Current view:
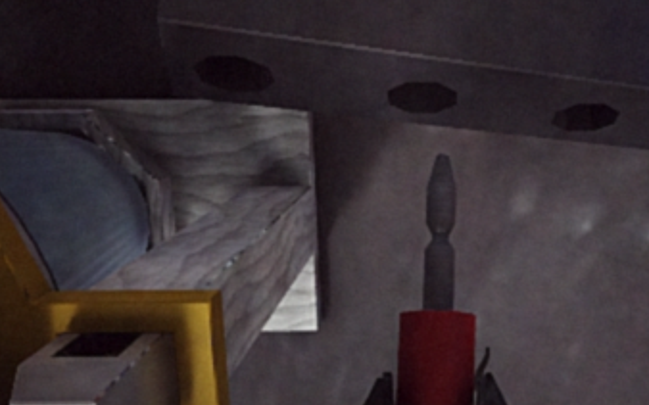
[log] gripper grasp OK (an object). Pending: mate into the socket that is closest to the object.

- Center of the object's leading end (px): [442, 155]
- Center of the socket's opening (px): [422, 98]
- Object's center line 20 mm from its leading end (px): [439, 252]
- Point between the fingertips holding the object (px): [435, 391]
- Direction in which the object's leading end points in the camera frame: [0.02, -0.97, 0.26]
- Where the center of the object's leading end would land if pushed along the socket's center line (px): [442, 75]
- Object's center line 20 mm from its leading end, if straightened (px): [443, 251]

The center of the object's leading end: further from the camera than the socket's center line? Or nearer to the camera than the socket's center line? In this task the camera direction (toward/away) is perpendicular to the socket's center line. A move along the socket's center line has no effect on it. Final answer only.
Nearer

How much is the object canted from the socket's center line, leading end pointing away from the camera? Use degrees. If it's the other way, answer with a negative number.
-1
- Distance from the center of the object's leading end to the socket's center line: 11.2 mm
